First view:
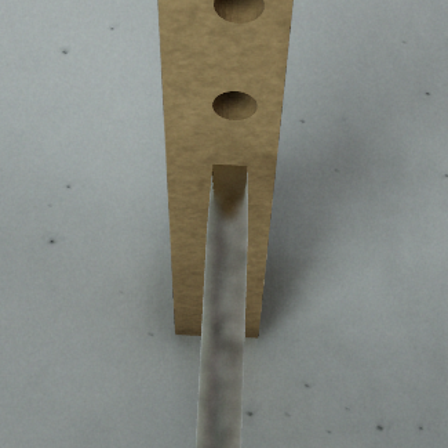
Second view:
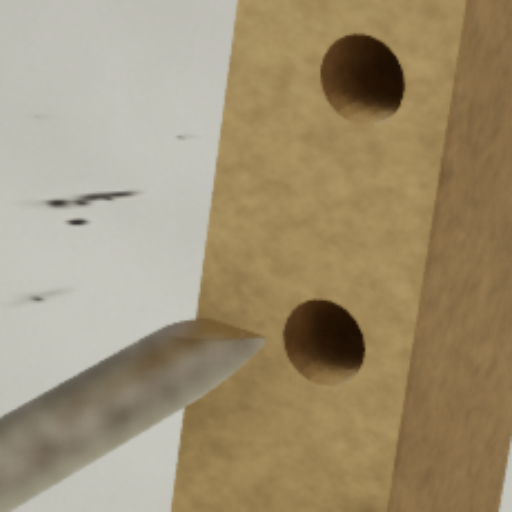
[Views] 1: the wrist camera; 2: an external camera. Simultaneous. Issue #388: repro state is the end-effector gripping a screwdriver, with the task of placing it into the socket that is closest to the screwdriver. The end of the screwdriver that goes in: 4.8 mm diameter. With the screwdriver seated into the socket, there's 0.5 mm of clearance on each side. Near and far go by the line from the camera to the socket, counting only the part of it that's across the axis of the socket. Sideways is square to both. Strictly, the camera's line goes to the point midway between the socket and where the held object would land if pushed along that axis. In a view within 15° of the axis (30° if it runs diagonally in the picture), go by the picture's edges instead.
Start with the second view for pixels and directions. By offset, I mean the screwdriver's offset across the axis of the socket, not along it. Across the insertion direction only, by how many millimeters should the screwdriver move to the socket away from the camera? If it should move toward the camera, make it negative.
+3.0 mm
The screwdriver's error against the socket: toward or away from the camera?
Toward
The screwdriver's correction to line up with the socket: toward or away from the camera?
Away
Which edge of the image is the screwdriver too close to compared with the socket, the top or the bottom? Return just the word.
top
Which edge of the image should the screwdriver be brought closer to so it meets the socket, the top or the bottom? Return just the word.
bottom
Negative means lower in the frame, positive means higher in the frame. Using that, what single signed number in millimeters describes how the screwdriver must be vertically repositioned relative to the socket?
-3.5 mm
